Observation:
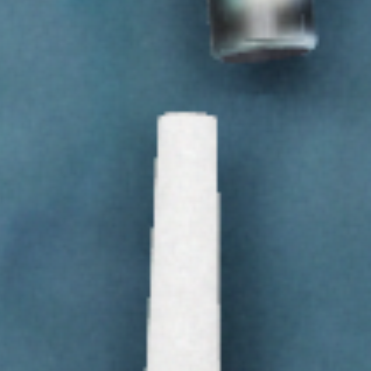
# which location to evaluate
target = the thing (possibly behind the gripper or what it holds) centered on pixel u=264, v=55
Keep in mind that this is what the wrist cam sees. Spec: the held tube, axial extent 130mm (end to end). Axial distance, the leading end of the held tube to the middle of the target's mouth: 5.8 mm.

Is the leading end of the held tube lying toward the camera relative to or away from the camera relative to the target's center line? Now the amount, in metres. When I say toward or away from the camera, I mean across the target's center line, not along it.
Can't tell exactly from this view: somewhere between 0.012 m toward and 0.001 m away. A closer look or another angle would help.
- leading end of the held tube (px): (187, 118)
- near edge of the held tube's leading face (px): (186, 113)
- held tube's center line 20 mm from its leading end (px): (183, 313)
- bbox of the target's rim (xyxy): [220, 47, 308, 62]
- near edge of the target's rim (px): (265, 49)
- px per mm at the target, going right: 9.6
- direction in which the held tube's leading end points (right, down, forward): [0.02, -0.99, -0.14]
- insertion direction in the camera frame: [-0.09, -0.98, -0.20]
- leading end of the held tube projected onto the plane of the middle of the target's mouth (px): (183, 59)
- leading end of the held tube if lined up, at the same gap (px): (268, 112)
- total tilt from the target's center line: 7 deg
